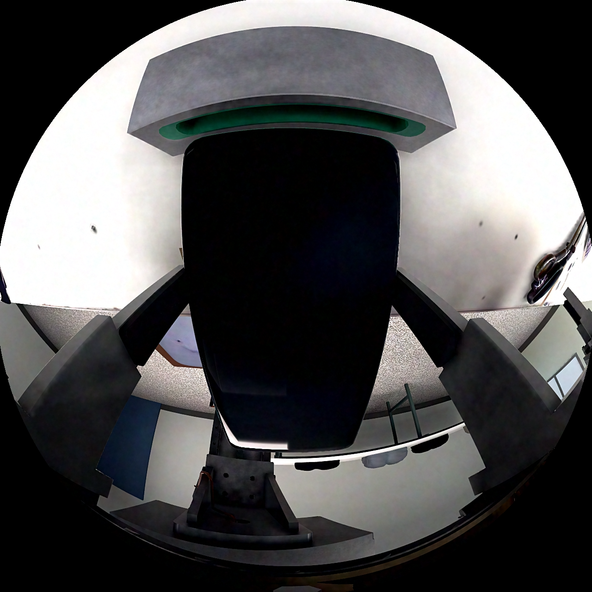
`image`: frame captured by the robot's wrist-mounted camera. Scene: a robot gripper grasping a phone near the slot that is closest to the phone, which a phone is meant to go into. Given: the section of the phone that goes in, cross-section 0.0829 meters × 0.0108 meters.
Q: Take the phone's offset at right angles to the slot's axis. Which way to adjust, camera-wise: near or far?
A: Near.
